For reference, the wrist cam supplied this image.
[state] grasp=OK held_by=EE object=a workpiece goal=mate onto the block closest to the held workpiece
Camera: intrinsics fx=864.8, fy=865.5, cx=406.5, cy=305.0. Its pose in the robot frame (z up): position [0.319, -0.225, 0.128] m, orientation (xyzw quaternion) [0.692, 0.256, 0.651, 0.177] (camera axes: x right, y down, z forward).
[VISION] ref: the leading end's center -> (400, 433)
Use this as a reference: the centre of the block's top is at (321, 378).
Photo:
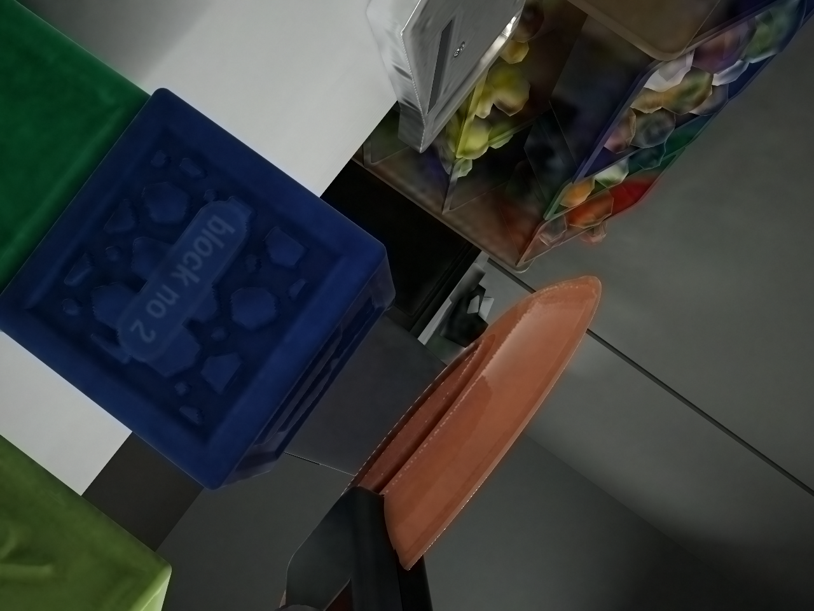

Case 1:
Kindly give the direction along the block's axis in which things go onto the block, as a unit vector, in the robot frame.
[0.00, 0.00, -1.00]
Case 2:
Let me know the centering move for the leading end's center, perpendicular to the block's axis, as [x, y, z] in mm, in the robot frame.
[3.8, -0.7, 0.0]
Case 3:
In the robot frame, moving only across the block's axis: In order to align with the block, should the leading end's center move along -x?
no
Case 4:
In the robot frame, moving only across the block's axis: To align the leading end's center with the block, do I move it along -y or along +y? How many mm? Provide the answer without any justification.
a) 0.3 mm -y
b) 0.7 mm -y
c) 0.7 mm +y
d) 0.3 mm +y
b
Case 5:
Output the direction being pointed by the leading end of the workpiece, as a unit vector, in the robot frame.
[-0.09, 0.07, -0.99]
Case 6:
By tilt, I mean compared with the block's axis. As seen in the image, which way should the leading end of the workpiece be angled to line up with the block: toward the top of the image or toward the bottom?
bottom
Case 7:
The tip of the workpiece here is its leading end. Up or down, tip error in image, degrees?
Up 4°
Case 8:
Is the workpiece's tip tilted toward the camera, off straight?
Yes.
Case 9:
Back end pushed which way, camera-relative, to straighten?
Toward the camera.
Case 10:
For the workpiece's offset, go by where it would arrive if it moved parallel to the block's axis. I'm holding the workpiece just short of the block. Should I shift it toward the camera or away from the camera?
I should shift it away from the camera.
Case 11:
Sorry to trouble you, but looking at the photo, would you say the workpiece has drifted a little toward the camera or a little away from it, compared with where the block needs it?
toward
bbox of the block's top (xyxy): [211, 251, 400, 497]
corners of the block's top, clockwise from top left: (391, 251), (400, 293), (267, 475), (211, 497)
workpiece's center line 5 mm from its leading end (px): (419, 449)
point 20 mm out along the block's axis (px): (399, 436)
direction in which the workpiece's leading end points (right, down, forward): [-0.76, -0.64, 0.00]
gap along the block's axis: 19.9 mm
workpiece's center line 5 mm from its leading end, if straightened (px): (420, 448)
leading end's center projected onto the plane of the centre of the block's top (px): (321, 375)
